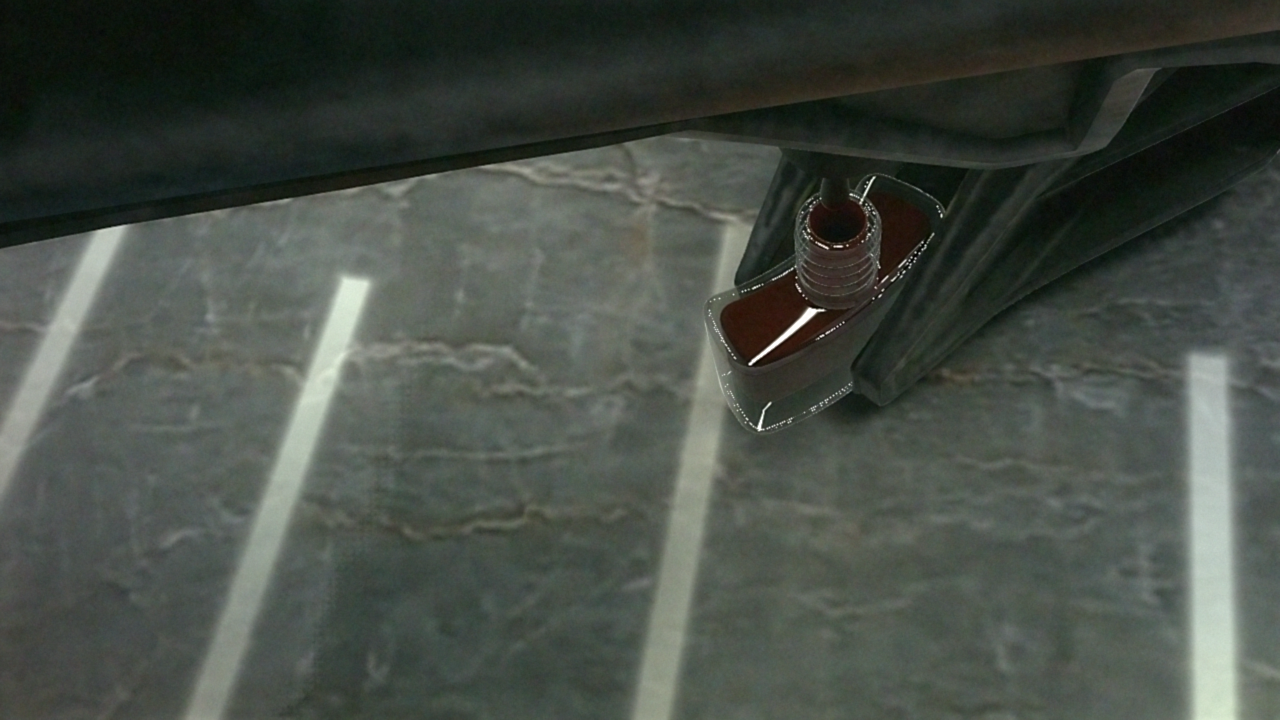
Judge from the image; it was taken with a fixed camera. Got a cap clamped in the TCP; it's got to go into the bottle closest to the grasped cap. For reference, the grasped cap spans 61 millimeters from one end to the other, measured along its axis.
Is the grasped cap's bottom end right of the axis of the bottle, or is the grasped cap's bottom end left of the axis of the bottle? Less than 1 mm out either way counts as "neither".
neither

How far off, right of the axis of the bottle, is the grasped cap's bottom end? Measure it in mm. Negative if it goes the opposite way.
-1

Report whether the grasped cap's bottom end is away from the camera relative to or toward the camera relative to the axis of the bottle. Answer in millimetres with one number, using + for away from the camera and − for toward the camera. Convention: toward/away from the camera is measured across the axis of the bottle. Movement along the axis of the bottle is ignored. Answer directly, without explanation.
2

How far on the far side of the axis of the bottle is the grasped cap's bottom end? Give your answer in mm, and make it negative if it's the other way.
2

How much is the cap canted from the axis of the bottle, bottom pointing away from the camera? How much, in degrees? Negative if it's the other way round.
13

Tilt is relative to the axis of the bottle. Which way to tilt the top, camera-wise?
Away from the camera.

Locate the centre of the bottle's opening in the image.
(837, 219)

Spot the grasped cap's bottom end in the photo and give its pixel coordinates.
(834, 199)

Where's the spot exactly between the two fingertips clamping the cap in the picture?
(912, 41)

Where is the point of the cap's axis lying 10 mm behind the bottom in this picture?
(835, 170)

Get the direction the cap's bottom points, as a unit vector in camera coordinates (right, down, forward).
[0.16, 0.22, 0.96]

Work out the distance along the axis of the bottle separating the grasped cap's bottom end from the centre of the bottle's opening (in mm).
2 mm

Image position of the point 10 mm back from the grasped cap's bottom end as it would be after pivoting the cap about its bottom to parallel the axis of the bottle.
(836, 155)

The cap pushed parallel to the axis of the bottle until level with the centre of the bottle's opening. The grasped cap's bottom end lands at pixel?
(834, 208)
